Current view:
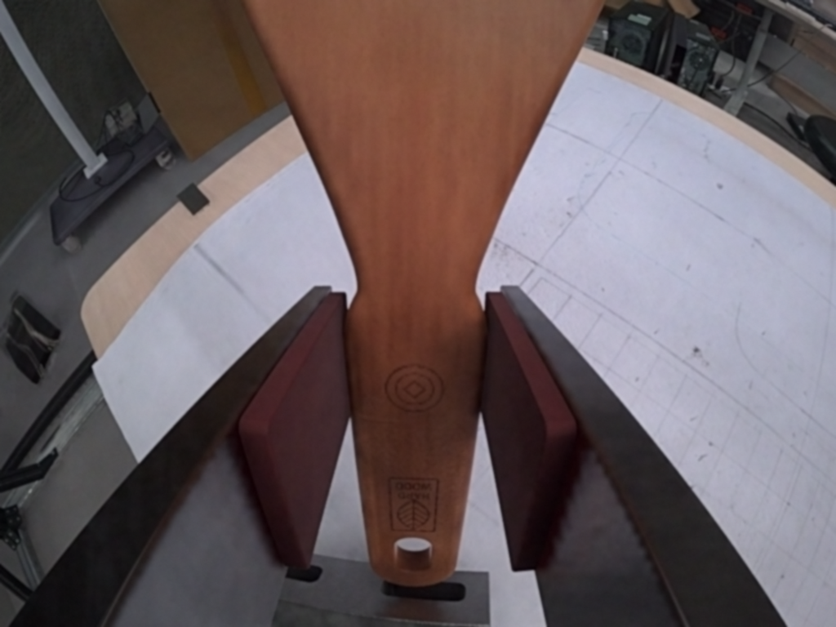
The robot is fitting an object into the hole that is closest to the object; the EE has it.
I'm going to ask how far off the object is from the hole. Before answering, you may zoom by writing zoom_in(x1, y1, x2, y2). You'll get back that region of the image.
zoom_in(240, 177, 690, 627)
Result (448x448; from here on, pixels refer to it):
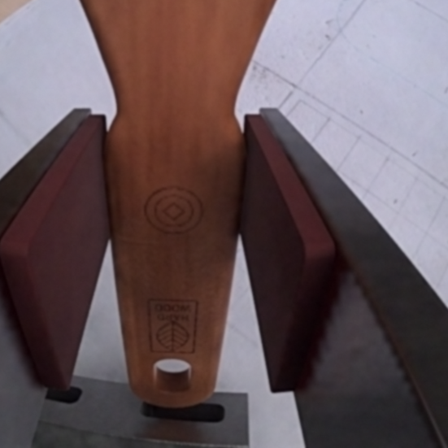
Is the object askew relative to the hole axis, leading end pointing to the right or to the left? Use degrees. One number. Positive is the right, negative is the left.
0
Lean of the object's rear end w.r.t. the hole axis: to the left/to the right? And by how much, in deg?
0°
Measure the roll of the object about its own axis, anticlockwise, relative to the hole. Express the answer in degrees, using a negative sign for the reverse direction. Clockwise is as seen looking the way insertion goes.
6
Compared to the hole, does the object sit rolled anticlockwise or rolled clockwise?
Anticlockwise
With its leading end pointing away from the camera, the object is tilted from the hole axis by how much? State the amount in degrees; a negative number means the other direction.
22
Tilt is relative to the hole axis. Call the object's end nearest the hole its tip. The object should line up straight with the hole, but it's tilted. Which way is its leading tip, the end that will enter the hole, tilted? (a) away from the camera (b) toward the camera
a
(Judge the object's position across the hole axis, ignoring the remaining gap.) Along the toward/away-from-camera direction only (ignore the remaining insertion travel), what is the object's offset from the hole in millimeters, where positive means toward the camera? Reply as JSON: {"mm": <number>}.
{"mm": -2}
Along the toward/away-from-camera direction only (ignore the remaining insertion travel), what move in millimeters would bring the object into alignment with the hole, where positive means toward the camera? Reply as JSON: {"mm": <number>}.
{"mm": 2}
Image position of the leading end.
(172, 399)
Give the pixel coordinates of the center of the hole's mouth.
(182, 410)
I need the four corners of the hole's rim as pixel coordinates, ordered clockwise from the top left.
(144, 397), (225, 404), (224, 423), (137, 416)
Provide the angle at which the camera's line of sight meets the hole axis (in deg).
48°
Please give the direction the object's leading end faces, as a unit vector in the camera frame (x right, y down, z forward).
[-0.01, 0.90, 0.43]
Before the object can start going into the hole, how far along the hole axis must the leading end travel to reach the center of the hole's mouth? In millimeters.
3 mm
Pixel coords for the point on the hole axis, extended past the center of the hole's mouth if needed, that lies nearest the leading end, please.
(182, 403)
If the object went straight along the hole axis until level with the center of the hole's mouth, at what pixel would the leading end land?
(172, 406)
